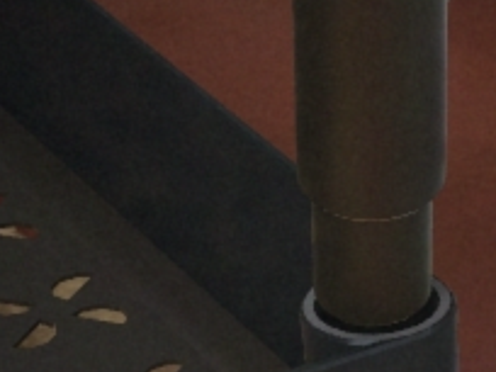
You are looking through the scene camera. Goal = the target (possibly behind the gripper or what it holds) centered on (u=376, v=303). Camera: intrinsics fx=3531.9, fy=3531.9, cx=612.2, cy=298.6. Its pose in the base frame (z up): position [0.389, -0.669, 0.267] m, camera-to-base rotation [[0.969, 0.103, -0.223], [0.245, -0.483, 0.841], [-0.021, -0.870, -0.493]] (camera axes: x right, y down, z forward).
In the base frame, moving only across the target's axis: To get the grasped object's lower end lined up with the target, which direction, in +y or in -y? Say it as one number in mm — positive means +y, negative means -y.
0

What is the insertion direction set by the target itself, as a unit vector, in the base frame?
[0.00, 0.00, -1.00]

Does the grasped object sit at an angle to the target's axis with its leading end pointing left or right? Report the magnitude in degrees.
2.4° left

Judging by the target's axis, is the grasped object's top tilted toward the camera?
Yes

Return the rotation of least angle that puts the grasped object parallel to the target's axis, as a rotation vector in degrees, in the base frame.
[-10, -6, 0]
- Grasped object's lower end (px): x=372, y=290
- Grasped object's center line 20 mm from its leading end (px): x=371, y=155
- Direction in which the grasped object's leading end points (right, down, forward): [-0.04, 0.76, 0.65]
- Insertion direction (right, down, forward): [0.02, 0.87, 0.49]
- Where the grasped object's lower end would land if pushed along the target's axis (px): x=373, y=304
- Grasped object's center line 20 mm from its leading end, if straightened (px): x=362, y=136
